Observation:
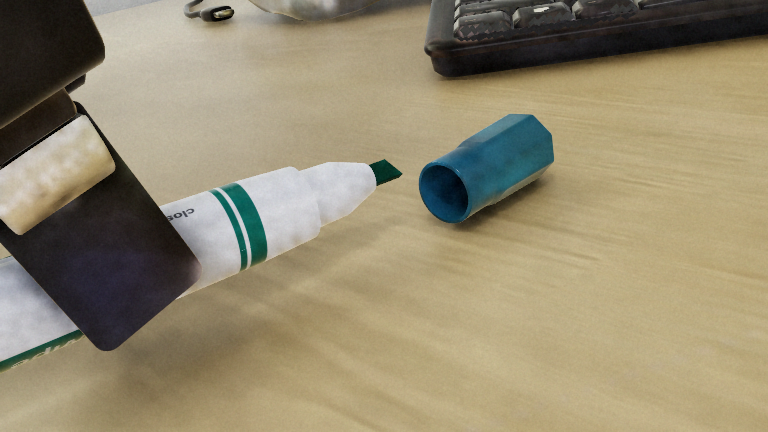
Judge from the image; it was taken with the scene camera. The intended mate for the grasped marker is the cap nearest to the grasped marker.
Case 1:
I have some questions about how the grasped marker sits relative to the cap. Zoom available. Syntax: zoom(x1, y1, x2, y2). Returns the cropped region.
zoom(290, 10, 530, 250)
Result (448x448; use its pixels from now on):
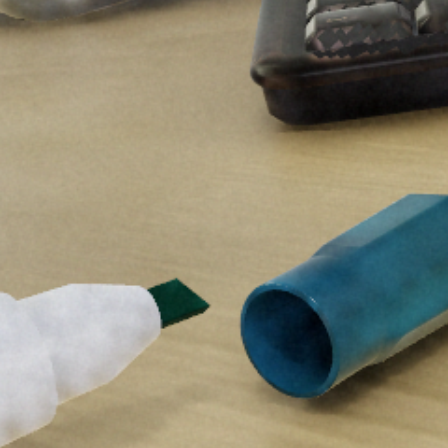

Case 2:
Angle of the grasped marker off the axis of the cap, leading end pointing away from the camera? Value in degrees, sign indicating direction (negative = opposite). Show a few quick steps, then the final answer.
If it were straight, the grasped marker would be seen about 47° from end-on
It's seen about 59° from end-on
Its rear end leans 59 - 47 = 12° farther from the camera, so its leading end points closer to the camera
Answer: -12

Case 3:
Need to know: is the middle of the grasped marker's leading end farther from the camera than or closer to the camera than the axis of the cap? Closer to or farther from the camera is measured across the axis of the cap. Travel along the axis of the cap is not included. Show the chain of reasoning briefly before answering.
Leading end at (201, 299), cap at (287, 341)
Gap along the axis ≈ 2.6 mm
Pushed straight in, it lands at (215, 292)
Its miss has a component of 38.5 px farther from the camera
Scale that way ≈ 5.92 px/mm
Offset = 38.5 / 5.92 = 6.5 mm
Answer: Farther

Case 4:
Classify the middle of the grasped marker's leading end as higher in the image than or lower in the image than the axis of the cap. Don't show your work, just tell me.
Higher
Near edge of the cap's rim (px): (323, 323)
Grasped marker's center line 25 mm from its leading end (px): (19, 368)
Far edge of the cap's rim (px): (253, 359)
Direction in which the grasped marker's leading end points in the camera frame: [0.81, -0.33, 0.47]
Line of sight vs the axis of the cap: 45°
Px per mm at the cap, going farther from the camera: 6.1
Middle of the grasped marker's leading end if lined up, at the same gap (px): (273, 349)
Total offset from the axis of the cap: 11.3 mm
